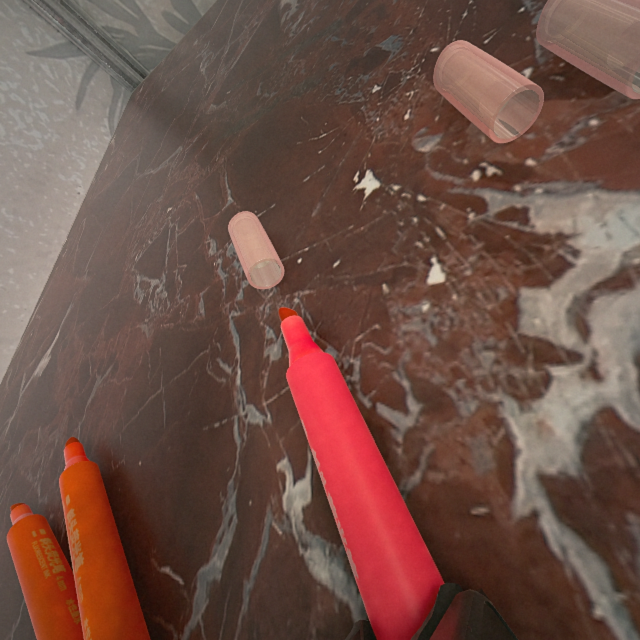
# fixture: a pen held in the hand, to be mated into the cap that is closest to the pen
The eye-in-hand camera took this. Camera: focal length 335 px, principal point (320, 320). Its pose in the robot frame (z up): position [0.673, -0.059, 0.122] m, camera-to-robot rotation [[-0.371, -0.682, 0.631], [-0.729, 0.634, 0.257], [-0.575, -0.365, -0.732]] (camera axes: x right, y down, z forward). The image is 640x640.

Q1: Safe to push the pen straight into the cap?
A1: Yes. It's lined up and straight, so slide it straight in.
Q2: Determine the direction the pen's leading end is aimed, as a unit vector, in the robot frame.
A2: [1.00, -0.01, -0.04]
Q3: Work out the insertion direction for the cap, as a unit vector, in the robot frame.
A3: [1.00, 0.00, 0.00]
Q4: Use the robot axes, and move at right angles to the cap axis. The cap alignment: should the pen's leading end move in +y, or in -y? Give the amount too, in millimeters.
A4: +y, 0.5 mm
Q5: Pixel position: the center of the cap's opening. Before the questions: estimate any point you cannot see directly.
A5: (266, 274)
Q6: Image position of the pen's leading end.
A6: (285, 309)
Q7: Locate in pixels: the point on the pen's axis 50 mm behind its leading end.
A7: (342, 444)
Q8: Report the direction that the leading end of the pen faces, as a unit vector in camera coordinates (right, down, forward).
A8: [-0.34, -0.67, 0.66]
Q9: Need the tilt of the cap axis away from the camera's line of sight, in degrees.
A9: 40°
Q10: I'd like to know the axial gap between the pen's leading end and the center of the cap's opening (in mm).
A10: 19.6 mm
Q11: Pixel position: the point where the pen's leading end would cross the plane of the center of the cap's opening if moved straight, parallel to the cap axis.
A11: (270, 275)
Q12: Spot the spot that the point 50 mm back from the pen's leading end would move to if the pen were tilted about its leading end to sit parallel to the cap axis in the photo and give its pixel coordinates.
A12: (348, 444)
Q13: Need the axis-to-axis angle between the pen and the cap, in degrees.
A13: 3°
